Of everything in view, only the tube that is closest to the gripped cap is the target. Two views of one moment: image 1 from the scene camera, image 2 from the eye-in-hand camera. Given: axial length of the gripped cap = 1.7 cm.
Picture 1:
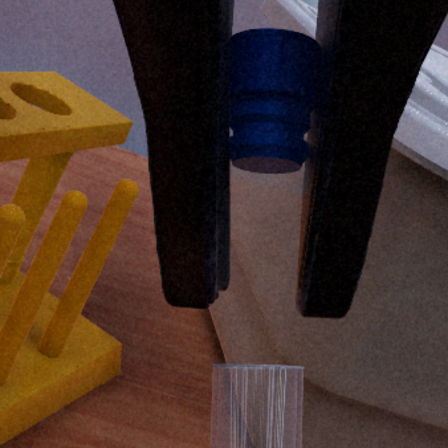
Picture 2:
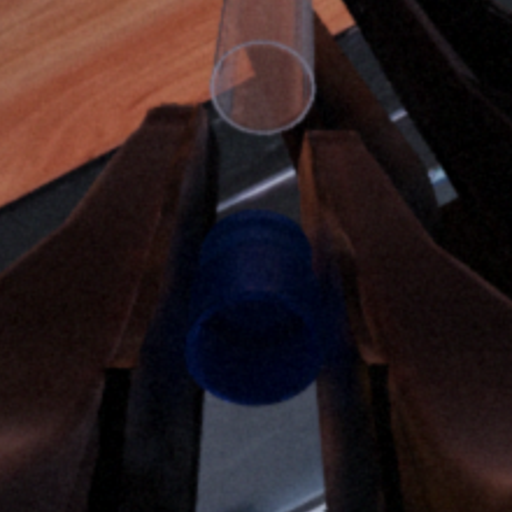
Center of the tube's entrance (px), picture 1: [258, 366]
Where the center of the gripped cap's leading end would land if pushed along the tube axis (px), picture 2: [264, 125]
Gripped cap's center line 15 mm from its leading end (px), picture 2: [255, 339]
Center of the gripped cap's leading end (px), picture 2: [256, 247]
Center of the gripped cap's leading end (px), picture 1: [266, 165]
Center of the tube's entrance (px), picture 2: [262, 88]
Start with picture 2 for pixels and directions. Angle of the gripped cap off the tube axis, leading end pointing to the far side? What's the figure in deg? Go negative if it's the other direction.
0
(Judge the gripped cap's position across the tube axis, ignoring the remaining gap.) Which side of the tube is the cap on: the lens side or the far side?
the far side
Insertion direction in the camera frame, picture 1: [-0.03, 0.98, -0.19]
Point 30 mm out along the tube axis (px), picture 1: [265, 146]
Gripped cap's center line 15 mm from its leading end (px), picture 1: [272, 58]
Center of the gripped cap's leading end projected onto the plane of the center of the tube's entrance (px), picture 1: [260, 364]
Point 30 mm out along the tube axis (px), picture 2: [252, 227]
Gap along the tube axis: 26 mm
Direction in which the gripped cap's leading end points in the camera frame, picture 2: [-0.03, -0.48, 0.88]
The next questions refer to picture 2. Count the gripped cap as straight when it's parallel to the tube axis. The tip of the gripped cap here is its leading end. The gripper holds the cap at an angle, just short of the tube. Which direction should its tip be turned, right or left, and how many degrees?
Right, 2 degrees
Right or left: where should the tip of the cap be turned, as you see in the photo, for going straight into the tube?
right
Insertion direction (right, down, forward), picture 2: [0.00, -0.48, 0.88]
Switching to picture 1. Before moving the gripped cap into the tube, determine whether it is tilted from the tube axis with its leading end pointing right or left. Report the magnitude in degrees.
Left, 2°
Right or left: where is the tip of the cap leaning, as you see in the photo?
left
